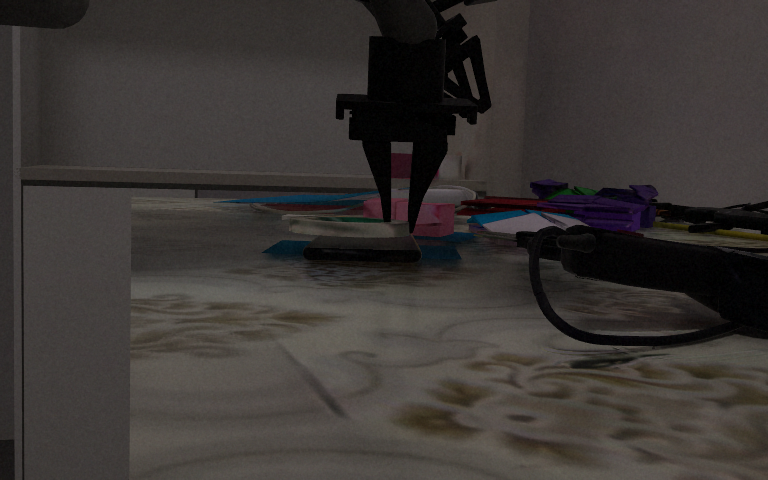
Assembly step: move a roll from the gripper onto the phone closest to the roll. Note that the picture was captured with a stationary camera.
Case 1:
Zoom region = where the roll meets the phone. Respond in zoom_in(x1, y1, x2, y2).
zoom_in(240, 160, 500, 420)
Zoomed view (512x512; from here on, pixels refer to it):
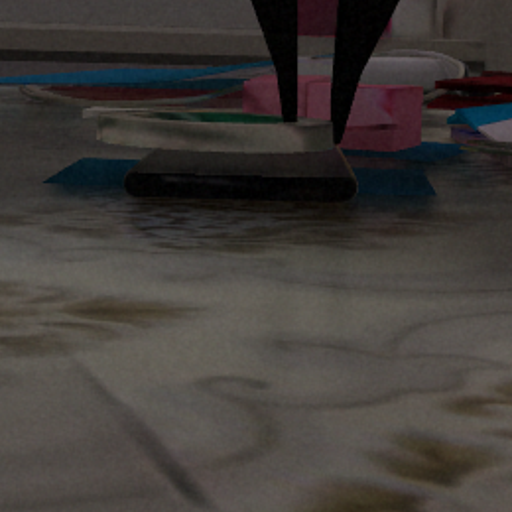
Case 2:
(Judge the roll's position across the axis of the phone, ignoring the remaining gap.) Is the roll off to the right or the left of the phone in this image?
The left
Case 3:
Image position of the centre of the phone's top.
[245, 154]
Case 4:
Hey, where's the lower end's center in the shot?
[215, 142]
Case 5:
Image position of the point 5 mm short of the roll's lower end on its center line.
[216, 129]
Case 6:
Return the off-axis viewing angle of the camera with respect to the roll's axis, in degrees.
85.9
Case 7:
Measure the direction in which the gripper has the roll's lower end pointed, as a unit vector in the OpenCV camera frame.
[-0.04, 1.00, 0.08]
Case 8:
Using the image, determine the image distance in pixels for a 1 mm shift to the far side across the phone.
0.2
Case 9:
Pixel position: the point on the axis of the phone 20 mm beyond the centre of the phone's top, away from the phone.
[247, 105]
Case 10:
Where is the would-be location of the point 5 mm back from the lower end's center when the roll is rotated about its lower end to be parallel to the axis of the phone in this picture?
[215, 129]
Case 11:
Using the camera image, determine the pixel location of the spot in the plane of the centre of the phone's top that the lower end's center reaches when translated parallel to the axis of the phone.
[215, 158]
